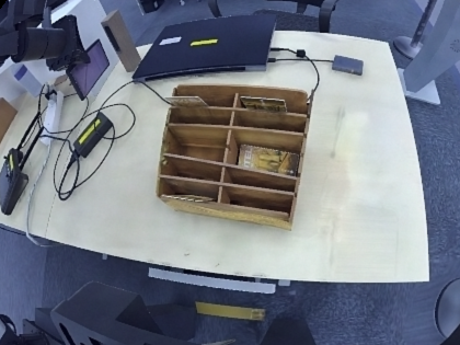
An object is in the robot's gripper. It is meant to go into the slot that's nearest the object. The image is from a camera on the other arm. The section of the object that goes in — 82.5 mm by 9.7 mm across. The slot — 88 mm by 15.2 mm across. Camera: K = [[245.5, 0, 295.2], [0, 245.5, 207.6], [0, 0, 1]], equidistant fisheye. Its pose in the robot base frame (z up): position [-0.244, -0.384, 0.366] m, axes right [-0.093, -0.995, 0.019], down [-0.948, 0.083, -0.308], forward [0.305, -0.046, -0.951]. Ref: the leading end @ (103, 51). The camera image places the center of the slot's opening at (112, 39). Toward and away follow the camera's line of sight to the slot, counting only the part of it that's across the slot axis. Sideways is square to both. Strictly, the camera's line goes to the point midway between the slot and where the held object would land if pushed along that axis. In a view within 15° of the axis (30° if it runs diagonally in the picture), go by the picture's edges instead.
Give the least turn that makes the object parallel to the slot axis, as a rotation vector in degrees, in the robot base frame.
[-1, -11, -12]
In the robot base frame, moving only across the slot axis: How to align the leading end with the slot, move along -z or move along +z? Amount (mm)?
Can't tell exactly from this view: somewhere between 0.0 mm and 15.0 mm +z. I'd look again from closer, or from another side.
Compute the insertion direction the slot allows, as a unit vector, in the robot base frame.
[0.99, -0.13, 0.00]
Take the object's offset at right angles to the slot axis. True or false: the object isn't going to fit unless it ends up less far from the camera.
True
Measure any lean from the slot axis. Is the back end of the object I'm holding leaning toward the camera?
Yes.
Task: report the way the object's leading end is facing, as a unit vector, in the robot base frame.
[0.98, 0.08, -0.20]
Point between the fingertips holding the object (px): (87, 61)
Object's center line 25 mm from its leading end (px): (99, 56)
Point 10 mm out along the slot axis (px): (110, 41)
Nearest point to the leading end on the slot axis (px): (105, 47)
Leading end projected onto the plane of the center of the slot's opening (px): (110, 43)
